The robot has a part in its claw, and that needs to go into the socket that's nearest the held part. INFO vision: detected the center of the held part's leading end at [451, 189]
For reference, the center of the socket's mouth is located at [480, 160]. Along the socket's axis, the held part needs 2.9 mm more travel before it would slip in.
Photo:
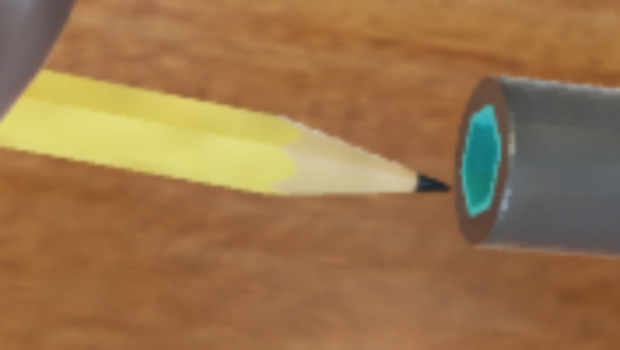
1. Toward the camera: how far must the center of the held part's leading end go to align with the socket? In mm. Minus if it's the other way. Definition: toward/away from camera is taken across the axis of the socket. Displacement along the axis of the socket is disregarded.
0
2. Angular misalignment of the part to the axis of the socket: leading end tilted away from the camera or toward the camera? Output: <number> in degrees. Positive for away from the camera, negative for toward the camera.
8
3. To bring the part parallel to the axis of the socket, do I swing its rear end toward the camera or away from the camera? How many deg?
away, 8°
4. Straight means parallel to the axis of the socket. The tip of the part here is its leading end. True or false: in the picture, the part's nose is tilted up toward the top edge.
False
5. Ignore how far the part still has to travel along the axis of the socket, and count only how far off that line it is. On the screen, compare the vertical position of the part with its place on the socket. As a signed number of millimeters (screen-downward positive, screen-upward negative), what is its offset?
+3 mm
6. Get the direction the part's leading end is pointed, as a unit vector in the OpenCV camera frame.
[0.91, 0.18, 0.37]
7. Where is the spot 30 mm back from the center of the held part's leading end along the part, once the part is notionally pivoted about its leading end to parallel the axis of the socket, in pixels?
[153, 161]
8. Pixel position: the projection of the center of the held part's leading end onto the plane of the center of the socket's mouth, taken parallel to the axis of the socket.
[478, 191]
